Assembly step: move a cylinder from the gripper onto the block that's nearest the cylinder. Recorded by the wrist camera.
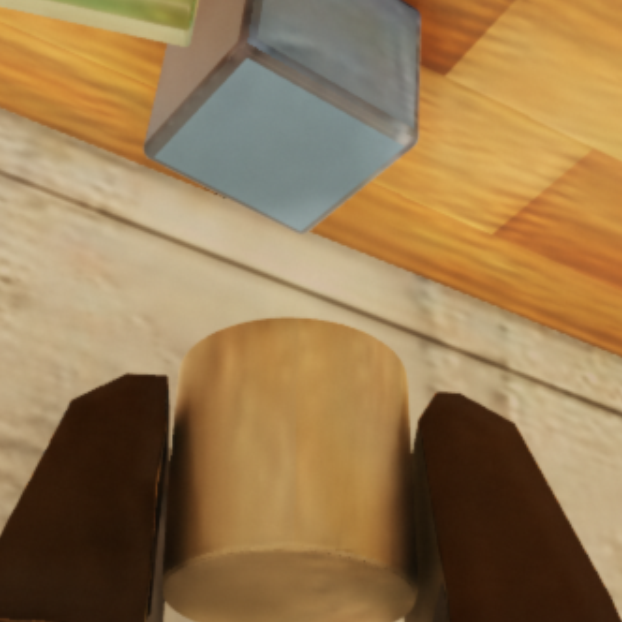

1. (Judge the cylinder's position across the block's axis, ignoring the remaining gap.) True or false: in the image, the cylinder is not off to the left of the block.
True
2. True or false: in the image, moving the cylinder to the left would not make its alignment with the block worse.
True
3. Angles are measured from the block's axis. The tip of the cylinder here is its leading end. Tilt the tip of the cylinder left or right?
Right
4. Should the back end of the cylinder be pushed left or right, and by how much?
Left, 4°
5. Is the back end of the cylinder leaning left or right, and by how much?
Right, 4°
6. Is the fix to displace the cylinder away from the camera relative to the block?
No
